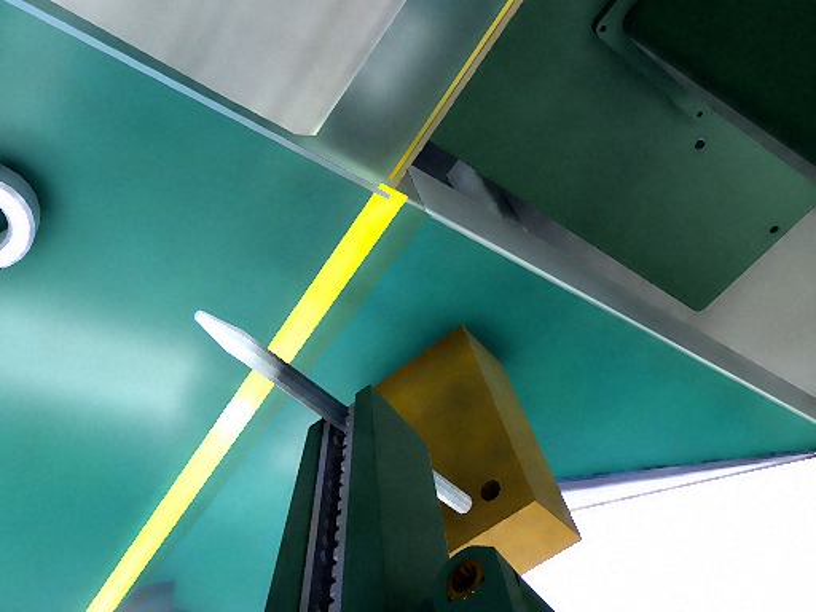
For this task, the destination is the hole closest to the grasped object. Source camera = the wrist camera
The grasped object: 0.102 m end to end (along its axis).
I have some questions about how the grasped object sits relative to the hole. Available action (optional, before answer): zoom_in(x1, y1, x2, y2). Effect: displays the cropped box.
zoom_in(350, 450, 510, 610)
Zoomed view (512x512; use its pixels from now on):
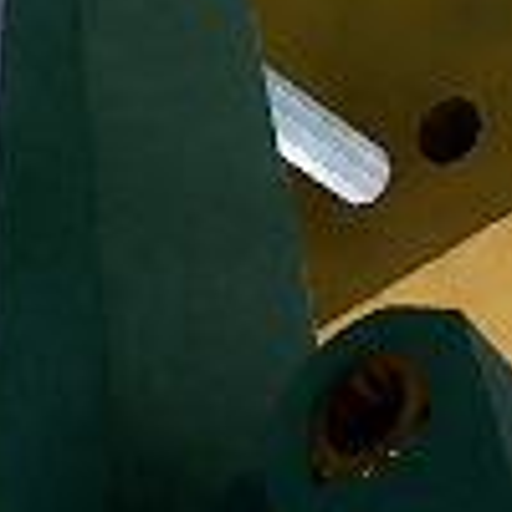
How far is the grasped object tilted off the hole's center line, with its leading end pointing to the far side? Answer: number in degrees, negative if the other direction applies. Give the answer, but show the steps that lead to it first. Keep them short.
If it were straight, the grasped object would be seen about 40° from end-on
It's seen about 39° from end-on
Its tail end leans 40 - 39 = 1° to the near side, so its leading end points to the far side
=> 1
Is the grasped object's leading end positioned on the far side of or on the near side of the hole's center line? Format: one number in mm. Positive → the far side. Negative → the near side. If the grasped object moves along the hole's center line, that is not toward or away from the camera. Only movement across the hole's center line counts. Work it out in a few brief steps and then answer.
Leading end at (369, 178), hole at (448, 130)
Gap along the axis ≈ 0.8 mm
Pushed straight in, it lands at (374, 182)
Its miss has a component of 31.3 px to the far side
Scale that way ≈ 8.77 px/mm
Offset = 31.3 / 8.77 = 3.6 mm
=> 3.6
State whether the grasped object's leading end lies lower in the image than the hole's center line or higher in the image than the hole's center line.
lower
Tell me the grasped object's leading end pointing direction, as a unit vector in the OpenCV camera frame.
[0.58, 0.55, 0.61]
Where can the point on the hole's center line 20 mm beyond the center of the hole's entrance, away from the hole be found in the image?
(325, 36)
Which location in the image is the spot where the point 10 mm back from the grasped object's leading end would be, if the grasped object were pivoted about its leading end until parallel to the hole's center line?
(308, 134)
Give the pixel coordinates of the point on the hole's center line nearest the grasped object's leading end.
(444, 127)
